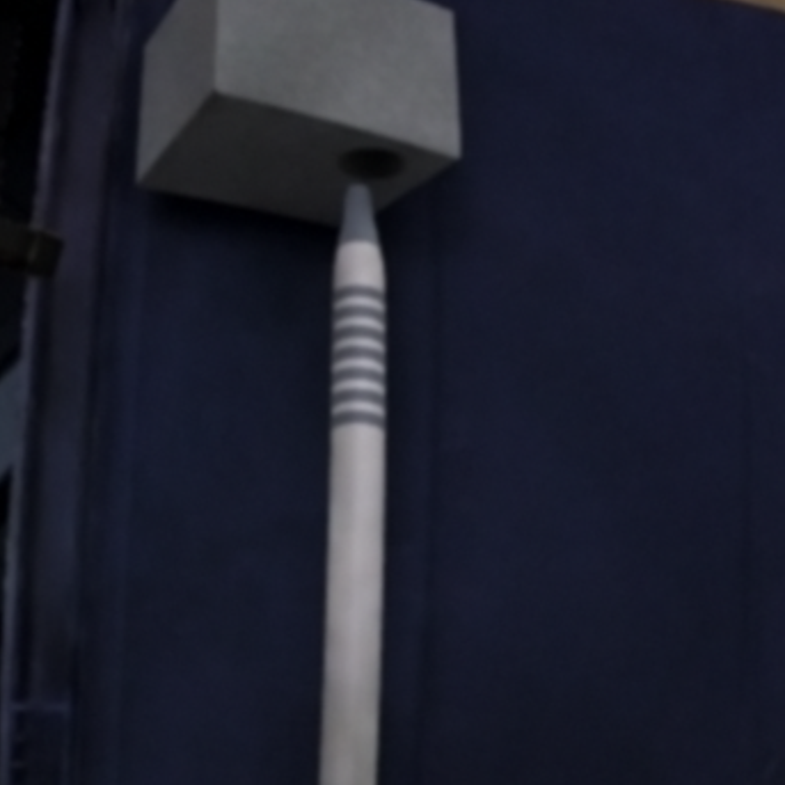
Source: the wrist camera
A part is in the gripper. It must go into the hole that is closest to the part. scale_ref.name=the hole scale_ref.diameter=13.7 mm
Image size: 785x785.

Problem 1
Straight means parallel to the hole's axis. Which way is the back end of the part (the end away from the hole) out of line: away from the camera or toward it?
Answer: Toward it

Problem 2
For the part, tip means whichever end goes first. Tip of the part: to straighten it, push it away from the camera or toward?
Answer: Toward

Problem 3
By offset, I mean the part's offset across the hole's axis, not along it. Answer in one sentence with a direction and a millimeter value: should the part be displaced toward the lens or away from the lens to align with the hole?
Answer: It should be displaced 5 mm away from the lens.

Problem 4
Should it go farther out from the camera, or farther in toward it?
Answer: Farther out from the camera, 5 mm.

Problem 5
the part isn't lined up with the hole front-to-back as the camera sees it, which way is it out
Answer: forward, toward the camera

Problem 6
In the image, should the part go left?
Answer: No

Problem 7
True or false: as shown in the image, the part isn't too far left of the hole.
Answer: False
